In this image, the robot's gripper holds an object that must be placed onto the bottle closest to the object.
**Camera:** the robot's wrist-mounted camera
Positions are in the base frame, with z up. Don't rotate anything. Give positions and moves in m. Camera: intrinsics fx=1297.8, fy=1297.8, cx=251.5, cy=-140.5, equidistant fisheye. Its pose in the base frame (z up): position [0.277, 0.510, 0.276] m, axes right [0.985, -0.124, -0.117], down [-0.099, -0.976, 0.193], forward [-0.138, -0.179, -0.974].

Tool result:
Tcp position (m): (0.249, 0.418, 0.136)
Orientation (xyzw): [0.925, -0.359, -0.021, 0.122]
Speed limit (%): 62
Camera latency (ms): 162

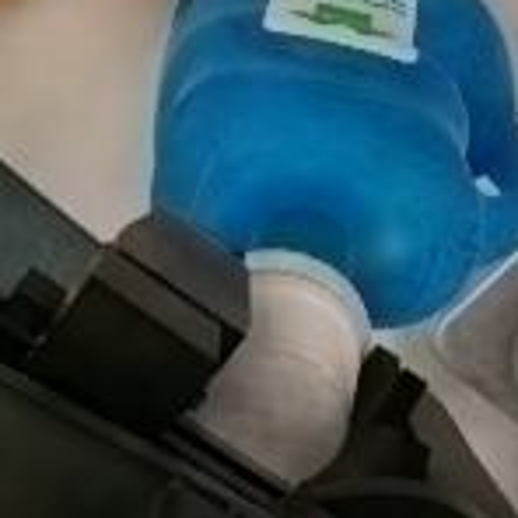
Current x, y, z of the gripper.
(0.249, 0.418, 0.136)
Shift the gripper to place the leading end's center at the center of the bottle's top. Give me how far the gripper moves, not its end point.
(0.001, -0.003, -0.017)
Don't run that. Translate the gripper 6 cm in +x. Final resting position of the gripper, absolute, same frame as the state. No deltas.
(0.309, 0.418, 0.136)
